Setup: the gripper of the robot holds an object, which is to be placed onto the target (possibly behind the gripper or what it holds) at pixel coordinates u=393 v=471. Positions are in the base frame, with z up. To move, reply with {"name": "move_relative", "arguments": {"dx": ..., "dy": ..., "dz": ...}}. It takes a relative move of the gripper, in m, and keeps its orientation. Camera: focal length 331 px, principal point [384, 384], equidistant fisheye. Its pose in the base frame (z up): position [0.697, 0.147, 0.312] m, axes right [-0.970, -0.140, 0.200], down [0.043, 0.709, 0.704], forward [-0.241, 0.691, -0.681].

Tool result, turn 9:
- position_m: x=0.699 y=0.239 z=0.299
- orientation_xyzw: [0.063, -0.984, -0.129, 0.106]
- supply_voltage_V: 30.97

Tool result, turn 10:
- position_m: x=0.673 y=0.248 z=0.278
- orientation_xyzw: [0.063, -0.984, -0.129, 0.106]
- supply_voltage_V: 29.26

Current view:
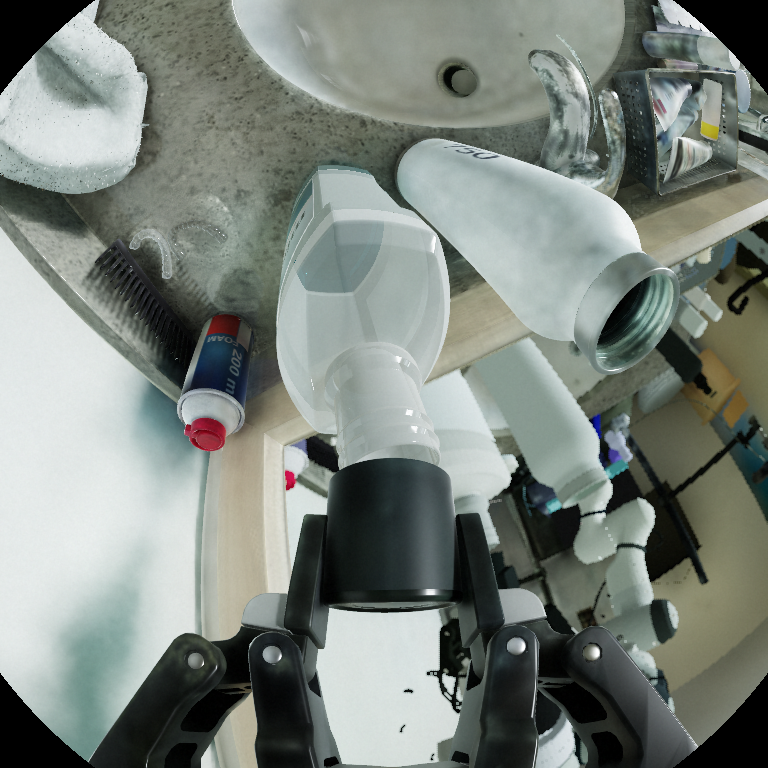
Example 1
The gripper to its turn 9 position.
{"name": "move_relative", "arguments": {"dx": 0.026, "dy": -0.009, "dz": 0.021}}
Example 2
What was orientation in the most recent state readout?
[0.063, -0.984, -0.129, 0.106]
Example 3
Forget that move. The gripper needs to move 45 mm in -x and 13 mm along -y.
{"name": "move_relative", "arguments": {"dx": -0.045, "dy": -0.013, "dz": 0.000}}
